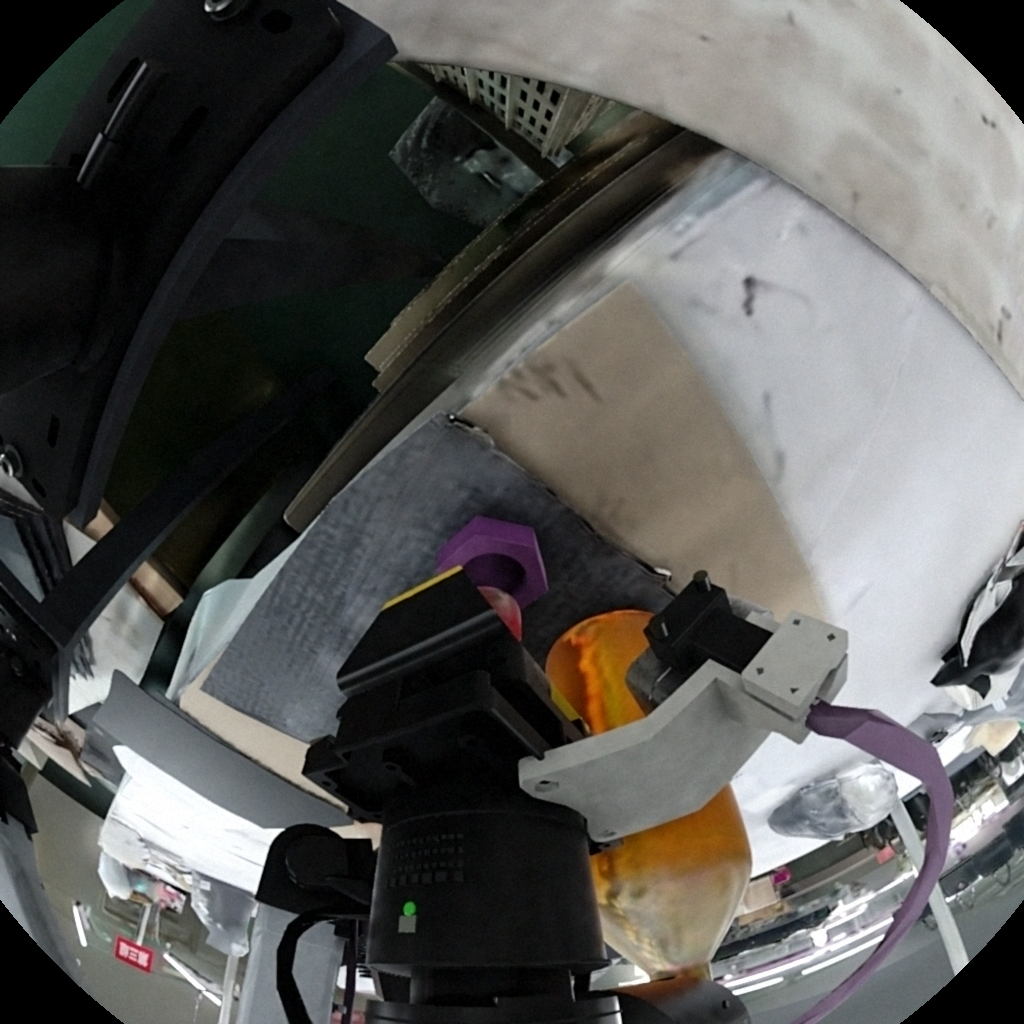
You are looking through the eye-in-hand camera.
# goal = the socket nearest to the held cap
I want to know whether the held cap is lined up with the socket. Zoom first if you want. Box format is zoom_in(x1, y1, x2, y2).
zoom_in(410, 500, 580, 670)
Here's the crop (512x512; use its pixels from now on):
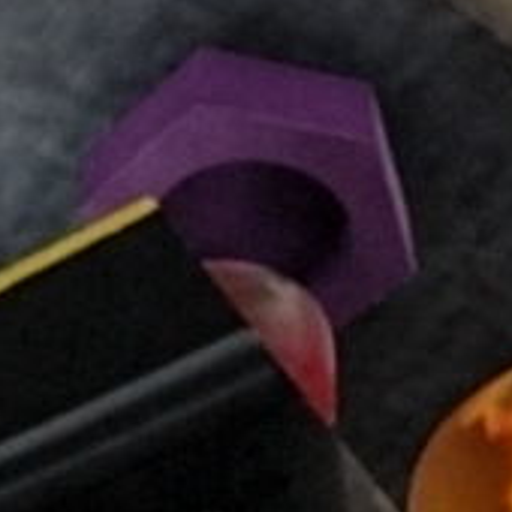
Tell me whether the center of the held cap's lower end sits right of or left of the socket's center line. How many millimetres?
3.7 mm left
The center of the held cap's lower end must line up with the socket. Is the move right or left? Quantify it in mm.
3.7 mm right
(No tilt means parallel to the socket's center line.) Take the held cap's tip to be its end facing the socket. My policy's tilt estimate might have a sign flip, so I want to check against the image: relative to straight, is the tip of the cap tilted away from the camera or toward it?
The tip is tilted away from the camera.
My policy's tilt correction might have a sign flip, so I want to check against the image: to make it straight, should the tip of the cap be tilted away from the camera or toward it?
The tip should be tilted toward the camera.
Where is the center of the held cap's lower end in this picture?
x=224, y=343
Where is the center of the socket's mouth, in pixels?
x=250, y=243
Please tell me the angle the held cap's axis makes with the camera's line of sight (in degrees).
38
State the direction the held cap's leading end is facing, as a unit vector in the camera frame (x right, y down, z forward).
[-0.03, -0.42, 0.91]
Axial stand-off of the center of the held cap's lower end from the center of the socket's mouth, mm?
24.7 mm
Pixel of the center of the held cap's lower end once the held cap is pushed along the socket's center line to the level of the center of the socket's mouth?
x=227, y=240
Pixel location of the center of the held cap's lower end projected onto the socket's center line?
x=249, y=347
